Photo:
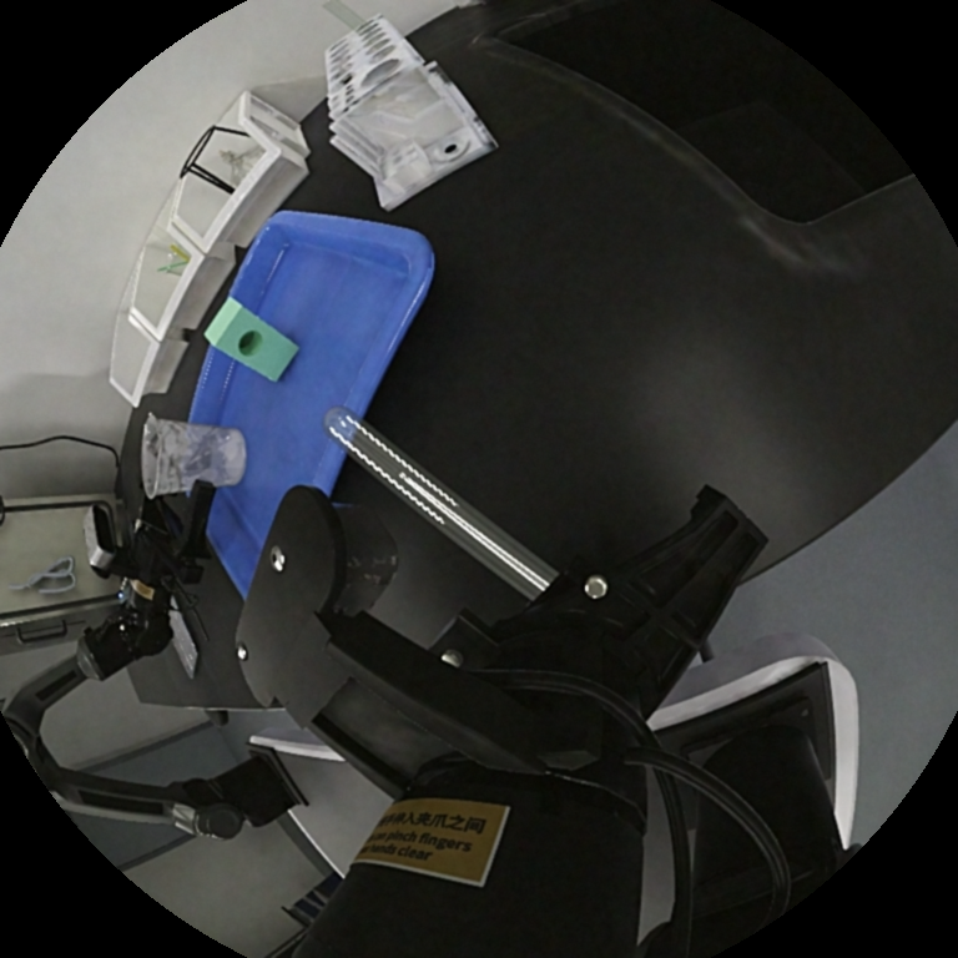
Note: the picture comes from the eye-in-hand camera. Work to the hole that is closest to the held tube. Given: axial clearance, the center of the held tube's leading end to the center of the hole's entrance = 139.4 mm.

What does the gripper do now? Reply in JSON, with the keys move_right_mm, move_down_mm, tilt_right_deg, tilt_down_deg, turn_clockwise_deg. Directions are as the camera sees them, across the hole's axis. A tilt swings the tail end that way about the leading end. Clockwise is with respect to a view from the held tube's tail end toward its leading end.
{"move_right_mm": 3.8, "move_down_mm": 11.8, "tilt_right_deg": -6, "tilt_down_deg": -16, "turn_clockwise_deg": 0}
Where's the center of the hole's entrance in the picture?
[250, 343]
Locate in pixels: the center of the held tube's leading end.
[328, 413]
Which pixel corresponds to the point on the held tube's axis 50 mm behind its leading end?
[396, 470]
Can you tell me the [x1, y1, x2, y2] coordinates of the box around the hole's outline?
[238, 330, 262, 356]
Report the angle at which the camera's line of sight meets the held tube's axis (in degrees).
62 deg
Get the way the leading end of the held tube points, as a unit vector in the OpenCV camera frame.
[-0.79, -0.61, 0.06]
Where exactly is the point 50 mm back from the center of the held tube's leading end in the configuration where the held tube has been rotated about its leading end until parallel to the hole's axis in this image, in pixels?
[386, 464]
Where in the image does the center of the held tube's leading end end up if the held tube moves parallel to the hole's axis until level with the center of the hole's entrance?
[241, 335]
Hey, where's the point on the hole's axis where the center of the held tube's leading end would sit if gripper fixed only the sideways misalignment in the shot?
[339, 423]
